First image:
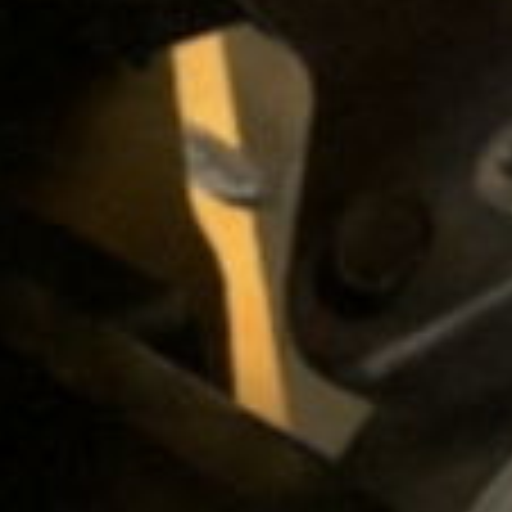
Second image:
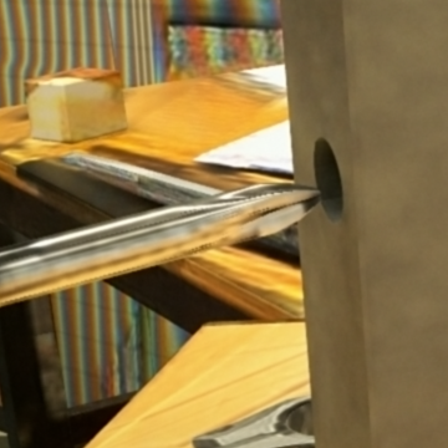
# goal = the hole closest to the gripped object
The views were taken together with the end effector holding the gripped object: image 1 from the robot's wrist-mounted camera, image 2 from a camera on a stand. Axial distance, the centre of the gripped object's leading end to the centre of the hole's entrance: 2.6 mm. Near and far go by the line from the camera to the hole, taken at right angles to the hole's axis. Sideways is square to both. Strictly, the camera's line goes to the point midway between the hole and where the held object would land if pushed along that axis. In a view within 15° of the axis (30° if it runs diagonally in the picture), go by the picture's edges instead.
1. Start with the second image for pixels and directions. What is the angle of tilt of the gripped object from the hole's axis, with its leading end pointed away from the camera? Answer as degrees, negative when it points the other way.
-1
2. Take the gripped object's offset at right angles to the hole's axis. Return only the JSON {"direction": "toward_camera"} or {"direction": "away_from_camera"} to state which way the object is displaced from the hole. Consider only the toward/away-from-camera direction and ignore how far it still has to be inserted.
{"direction": "toward_camera"}
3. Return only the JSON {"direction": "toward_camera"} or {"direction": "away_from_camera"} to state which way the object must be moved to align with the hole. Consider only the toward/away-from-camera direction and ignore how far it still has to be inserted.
{"direction": "away_from_camera"}
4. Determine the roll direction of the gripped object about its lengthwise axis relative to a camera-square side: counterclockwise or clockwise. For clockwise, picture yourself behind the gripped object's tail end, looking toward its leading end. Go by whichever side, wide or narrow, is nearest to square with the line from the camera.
clockwise
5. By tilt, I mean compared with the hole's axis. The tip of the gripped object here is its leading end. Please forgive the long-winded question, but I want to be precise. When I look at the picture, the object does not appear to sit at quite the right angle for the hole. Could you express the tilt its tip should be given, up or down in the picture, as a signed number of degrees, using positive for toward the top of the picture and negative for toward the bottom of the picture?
-4°
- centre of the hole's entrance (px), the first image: (316, 189)
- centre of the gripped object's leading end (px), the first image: (271, 202)
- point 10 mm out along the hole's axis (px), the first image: (262, 158)
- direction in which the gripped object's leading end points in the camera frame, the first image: [0.61, 0.43, 0.66]
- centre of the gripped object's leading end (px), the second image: (319, 194)
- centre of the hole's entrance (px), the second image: (328, 181)
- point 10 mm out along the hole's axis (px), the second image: (241, 197)
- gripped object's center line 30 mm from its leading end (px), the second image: (44, 266)
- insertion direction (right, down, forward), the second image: [0.90, -0.17, 0.41]
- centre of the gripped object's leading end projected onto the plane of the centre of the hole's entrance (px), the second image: (341, 190)
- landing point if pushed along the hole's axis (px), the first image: (284, 210)
